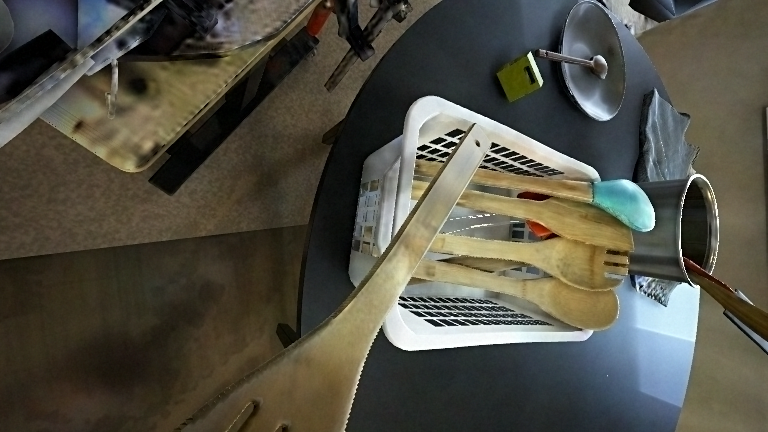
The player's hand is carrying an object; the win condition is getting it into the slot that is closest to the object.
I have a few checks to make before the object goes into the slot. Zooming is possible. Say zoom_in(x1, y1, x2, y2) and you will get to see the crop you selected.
zoom_in(390, 60, 600, 270)
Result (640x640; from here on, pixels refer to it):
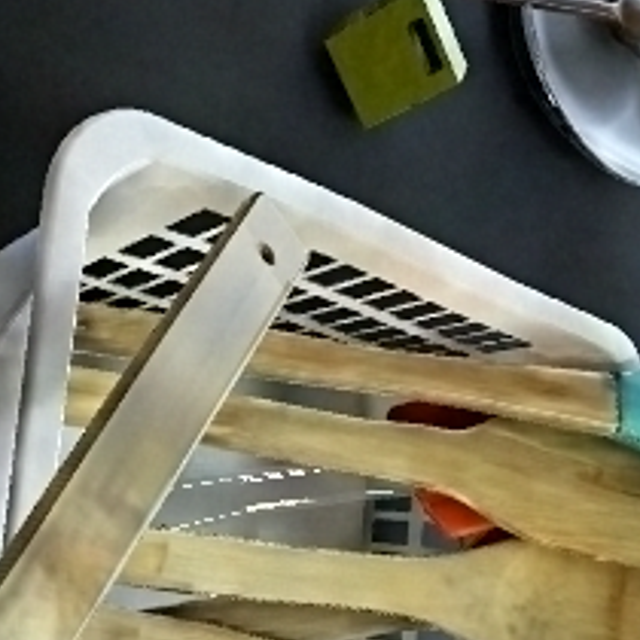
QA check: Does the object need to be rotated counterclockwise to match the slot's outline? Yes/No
No
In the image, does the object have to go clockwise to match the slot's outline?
Yes.
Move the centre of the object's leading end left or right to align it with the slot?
Right
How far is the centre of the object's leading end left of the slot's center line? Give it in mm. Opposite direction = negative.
10.6
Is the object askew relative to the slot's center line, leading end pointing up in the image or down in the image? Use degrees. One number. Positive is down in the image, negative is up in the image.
-4
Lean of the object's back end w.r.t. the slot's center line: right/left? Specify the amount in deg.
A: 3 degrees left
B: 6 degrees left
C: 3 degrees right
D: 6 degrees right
A
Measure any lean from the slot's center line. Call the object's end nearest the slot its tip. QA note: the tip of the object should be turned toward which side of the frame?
Left
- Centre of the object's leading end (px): (279, 227)
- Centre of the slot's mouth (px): (425, 46)
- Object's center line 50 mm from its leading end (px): (215, 317)
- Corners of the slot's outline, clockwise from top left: (405, 24), (422, 15), (444, 68), (428, 77)
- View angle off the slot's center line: 13 degrees
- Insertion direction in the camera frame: [0.46, -0.55, 0.70]
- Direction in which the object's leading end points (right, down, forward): [0.50, -0.59, 0.63]
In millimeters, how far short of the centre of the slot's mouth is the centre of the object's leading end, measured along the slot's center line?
Can't tell exactly from nearly end-on: roughly 214 to 263 mm. A look from the side would settle it.
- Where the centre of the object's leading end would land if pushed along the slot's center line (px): (400, 38)
